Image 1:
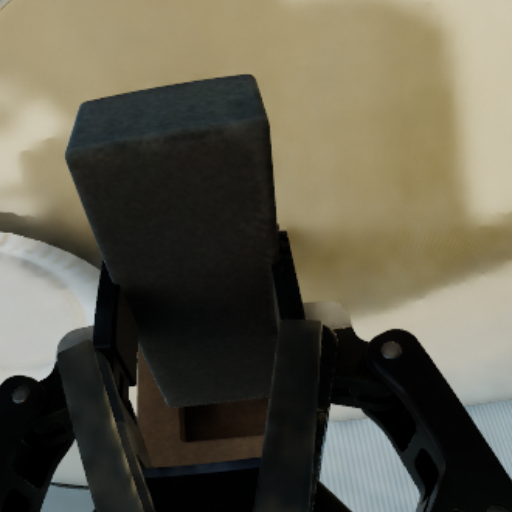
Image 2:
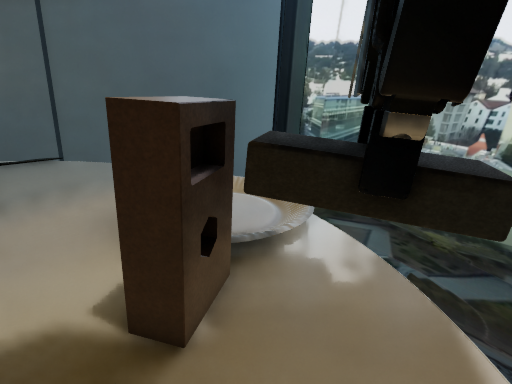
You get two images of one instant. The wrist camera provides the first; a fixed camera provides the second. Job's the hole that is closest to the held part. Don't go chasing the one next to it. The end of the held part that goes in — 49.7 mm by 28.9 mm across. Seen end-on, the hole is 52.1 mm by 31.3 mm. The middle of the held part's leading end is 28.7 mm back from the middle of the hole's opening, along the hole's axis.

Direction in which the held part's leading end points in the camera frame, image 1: [0.10, 0.62, 0.78]
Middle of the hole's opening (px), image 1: (233, 407)
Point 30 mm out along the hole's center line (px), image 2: (258, 155)

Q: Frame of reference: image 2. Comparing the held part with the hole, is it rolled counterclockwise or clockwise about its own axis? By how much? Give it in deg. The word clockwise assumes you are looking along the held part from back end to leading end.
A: Counterclockwise, 1 deg

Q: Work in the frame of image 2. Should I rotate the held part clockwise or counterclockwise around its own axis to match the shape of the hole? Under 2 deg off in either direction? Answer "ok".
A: ok
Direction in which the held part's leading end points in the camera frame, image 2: [-0.96, -0.18, 0.20]
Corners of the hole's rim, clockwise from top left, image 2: (190, 128), (225, 120), (224, 165), (190, 186)
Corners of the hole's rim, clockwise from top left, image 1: (177, 384), (283, 372), (292, 431), (179, 444)
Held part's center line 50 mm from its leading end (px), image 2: (342, 172)
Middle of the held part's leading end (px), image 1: (223, 375)
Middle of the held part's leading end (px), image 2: (256, 158)

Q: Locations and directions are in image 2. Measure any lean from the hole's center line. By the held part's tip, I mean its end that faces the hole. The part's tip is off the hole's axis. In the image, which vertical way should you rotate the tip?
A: Down

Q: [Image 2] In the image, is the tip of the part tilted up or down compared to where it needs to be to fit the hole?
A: up
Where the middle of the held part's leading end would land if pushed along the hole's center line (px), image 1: (230, 404)

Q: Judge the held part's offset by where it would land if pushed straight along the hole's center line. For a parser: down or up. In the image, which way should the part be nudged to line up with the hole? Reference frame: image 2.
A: up

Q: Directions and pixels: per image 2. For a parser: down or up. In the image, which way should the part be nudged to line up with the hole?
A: up

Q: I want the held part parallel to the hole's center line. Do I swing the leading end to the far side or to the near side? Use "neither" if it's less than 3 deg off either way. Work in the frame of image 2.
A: neither
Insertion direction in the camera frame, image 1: [0.09, 0.58, 0.81]
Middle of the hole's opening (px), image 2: (210, 149)
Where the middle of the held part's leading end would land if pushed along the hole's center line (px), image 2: (210, 153)
